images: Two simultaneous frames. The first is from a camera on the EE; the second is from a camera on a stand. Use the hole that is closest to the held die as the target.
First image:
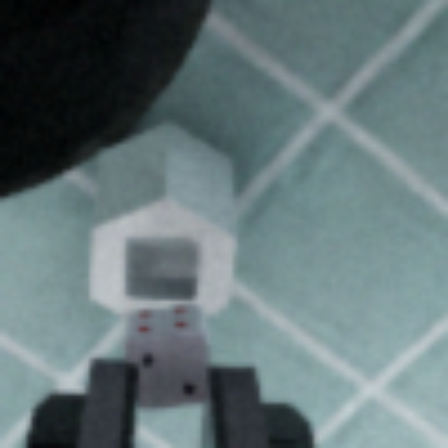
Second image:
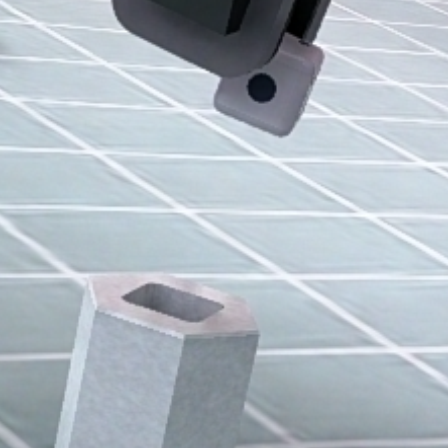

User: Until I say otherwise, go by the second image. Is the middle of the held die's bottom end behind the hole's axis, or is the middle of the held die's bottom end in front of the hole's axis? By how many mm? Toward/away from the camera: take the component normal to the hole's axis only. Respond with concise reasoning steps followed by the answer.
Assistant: The second image: leading end at (253, 117), hole at (173, 302)
The first image: leading end at (168, 338), hole at (161, 268)
Let g be the gap along the axis, d the offset away from the second image's camera, and s the offset to the right in the second image
s ≈ 5.7 mm
In the second image it looks 26.3 mm out along the axis: 0.95 g + 0.3 d = 26.3
In the first image it looks 1.3 mm across the axis (right is positive): -0.96 d - 0.29 s = 1.3
Solving: g = 28.7 mm, d = -3.1 mm
So: 3.1 mm in front

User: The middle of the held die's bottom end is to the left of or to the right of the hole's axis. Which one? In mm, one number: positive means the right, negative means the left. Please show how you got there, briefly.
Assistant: Leading end at (253, 117), hole at (173, 302)
Gap along the axis ≈ 28.6 mm
Pushed straight in, it lands at (211, 317)
Its miss has a component of 40.6 px to the right
Scale that way ≈ 7.19 px/mm
Offset = 40.6 / 7.19 = 5.6 mm
So: 5.6

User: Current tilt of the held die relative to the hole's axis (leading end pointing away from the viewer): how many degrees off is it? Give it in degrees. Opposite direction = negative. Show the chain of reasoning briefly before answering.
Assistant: If it were straight, the held die would be seen about 77° from end-on
It's seen about 74° from end-on
Its tail end leans 77 - 74 = 3° toward the viewer, so its leading end points away from the viewer
So: 3

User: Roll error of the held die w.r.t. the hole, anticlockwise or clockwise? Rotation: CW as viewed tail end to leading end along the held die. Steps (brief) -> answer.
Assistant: Across its leading end, its midline runs from (215, 101) to (292, 134)
Matched to the hole, that would run from (217, 99) to (290, 135)
So it's rolled about 12° anticlockwise
So: anticlockwise

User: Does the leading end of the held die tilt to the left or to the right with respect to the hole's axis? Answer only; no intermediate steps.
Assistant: left

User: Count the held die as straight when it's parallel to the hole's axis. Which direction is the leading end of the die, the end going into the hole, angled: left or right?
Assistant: left
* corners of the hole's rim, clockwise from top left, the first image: (126, 234), (202, 239), (196, 302), (122, 297)
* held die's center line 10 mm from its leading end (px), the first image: (168, 370)
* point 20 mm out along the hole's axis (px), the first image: (159, 339)
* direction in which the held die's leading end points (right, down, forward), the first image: [0.07, -0.51, 0.86]
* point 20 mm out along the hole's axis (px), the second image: (201, 164)
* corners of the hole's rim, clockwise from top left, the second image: (116, 298), (151, 280), (228, 305), (196, 324)
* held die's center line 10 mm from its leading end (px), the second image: (280, 49)
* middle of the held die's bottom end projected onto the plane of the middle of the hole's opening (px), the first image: (170, 235)

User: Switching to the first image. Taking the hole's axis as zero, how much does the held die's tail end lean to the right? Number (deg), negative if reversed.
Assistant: 1
